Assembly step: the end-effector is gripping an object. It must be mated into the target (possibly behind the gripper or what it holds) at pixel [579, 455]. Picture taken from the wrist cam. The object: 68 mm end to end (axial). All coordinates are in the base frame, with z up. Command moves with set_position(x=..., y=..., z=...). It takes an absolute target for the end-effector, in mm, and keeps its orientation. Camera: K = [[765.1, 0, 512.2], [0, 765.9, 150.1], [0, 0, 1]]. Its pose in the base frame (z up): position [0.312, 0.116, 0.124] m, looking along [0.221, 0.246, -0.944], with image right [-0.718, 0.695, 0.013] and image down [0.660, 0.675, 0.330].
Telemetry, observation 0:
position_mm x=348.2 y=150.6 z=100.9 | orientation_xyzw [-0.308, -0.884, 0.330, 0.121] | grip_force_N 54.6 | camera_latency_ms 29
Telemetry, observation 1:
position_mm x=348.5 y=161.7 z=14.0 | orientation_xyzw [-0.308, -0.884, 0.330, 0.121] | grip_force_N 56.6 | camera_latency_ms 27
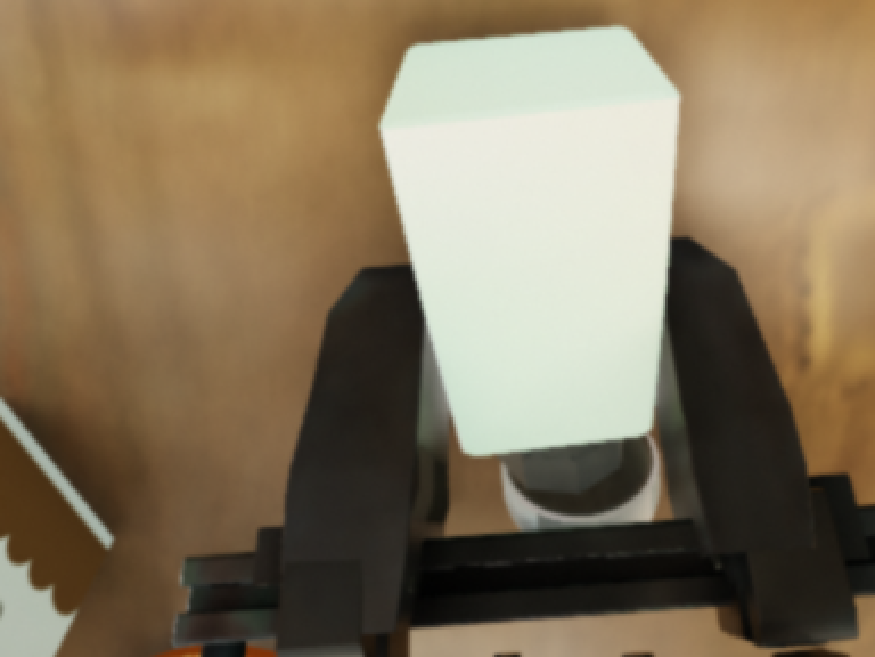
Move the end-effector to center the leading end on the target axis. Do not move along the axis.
set_position(x=346.2, y=163.6, z=13.7)

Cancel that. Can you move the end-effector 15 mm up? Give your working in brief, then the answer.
Now at x=348.5 y=161.7 z=14.0
Move by x=0.0 y=0.0 z=15.0
x: 348.5 + 0.0 = 348.5
y: 161.7 + 0.0 = 161.7
z: 14.0 + 15.0 = 29.0
Answer: set_position(x=348.5, y=161.7, z=29.0)

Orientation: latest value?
[-0.308, -0.884, 0.330, 0.121]
